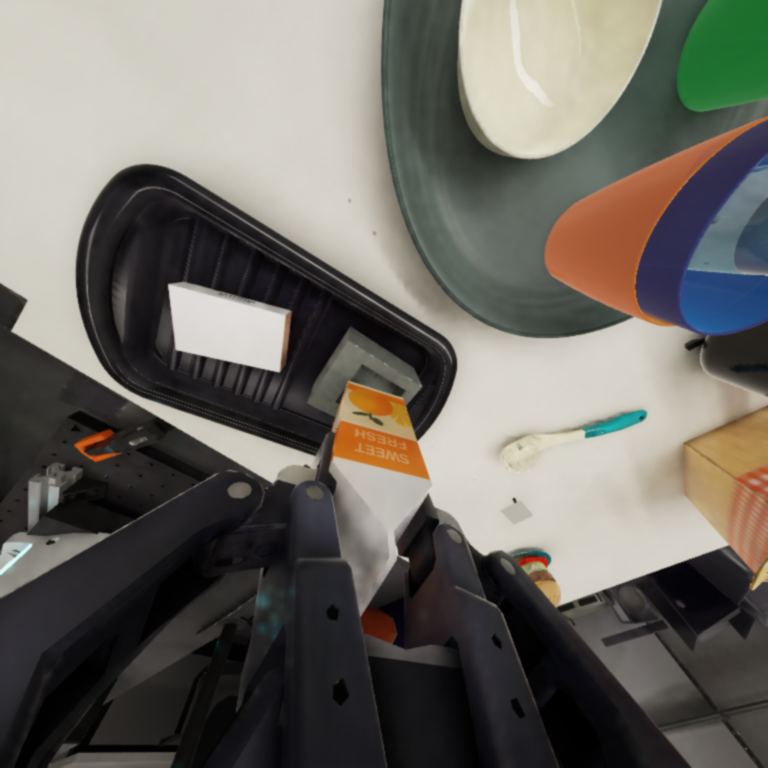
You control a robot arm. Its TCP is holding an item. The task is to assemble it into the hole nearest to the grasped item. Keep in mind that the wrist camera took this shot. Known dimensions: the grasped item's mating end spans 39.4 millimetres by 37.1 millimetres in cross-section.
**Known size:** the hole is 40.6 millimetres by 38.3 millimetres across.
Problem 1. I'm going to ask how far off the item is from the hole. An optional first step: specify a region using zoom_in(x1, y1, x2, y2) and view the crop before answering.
zoom_in(140, 350, 500, 710)
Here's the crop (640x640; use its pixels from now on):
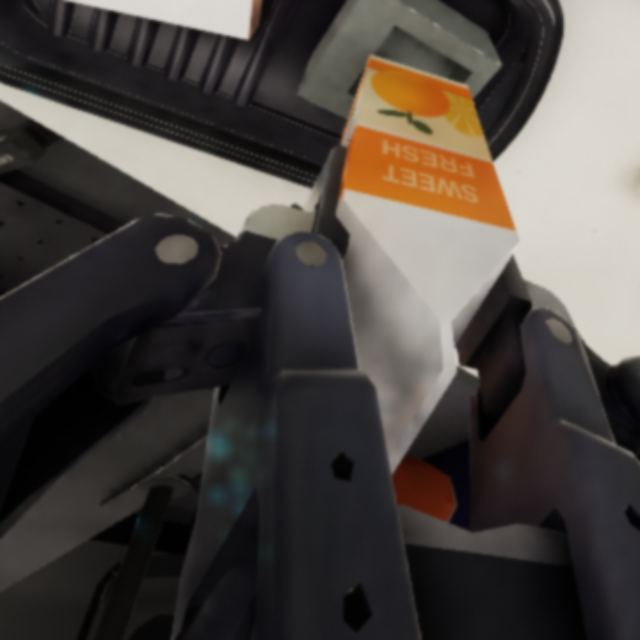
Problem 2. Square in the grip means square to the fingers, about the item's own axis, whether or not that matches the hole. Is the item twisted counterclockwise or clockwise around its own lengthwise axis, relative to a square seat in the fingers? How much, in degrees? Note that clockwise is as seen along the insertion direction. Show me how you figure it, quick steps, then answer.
Across its leading end, its midline runs from (355, 96) to (450, 124)
Square in the fingers, that would run from (357, 91) to (448, 128)
So it's rolled about 7° counterclockwise
=> 7 deg counterclockwise
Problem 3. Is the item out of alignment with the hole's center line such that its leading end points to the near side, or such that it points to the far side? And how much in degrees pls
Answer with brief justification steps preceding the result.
If it were straight, the item would be seen about 36° from end-on
It's seen about 30° from end-on
Its rear end leans 36 - 30 = 6° to the near side, so its leading end points to the far side
=> 6 deg to the far side
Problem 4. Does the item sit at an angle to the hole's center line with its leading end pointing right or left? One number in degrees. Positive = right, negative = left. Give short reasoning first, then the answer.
Leading end at (404, 110)
50 mm back along its center line: (404, 201)
If it were straight, that would be at (407, 213)
The difference has a component of 2.4 px left
At about 3.56 px/mm, that's 2.4 / 3.56 = 0.7 mm
Its rear end leans asin(0.7 / 50) = 1° that way, so its leading end points right
=> 1
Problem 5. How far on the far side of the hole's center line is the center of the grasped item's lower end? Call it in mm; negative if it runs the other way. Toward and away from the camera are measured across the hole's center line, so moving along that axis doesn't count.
0.3
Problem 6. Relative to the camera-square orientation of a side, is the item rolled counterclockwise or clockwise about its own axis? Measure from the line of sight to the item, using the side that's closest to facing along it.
Clockwise
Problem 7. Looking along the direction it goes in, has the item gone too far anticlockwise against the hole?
Yes
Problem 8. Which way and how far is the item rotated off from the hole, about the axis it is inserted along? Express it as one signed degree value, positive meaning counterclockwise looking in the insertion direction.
+14°
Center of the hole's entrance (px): (409, 82)
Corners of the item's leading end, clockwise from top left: (370, 54), (468, 85), (434, 160), (342, 135)
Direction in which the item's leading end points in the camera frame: [-0.07, -0.40, 0.92]
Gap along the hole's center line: 20.2 mm
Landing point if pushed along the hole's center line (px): (403, 83)
